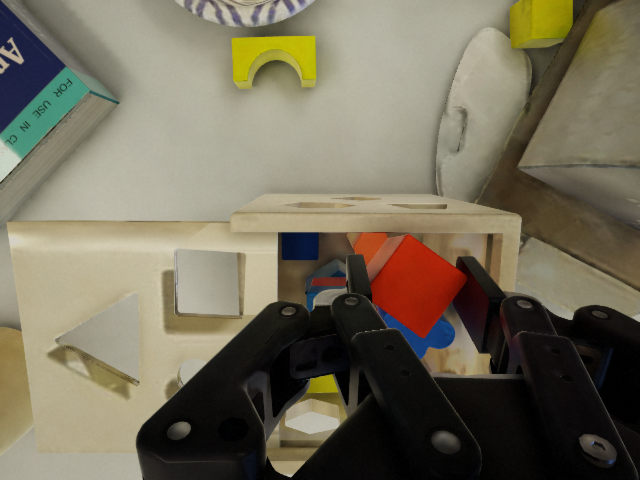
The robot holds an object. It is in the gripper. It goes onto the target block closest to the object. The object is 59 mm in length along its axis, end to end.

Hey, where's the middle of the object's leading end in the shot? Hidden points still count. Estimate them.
(394, 275)
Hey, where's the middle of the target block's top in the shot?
(373, 248)
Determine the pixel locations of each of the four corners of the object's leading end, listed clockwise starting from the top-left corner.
(388, 236), (433, 269), (399, 315), (354, 281)
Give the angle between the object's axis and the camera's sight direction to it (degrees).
9.5°
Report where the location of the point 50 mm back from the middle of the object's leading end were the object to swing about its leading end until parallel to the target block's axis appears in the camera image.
(418, 308)
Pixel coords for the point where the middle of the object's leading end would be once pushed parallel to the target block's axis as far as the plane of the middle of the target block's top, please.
(374, 249)
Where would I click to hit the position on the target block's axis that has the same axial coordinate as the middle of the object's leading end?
(392, 273)
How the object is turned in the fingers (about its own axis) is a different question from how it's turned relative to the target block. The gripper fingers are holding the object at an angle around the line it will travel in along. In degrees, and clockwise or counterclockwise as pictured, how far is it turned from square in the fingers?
35.4 degrees, clockwise
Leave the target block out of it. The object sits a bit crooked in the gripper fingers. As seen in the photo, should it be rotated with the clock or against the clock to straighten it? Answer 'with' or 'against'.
against
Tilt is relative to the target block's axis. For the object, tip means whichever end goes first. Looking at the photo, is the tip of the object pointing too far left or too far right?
It's pointing too far right.
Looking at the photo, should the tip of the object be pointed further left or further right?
It should be pointed further left.
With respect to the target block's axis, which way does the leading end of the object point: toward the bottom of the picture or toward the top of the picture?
Down
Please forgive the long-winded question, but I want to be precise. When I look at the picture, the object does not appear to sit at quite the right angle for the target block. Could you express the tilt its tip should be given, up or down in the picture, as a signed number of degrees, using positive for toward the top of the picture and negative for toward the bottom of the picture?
+11.3°
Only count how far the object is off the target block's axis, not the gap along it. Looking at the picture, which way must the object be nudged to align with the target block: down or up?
Up
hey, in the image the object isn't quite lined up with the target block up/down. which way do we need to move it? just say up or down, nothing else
up
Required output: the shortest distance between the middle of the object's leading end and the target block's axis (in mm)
1.5 mm
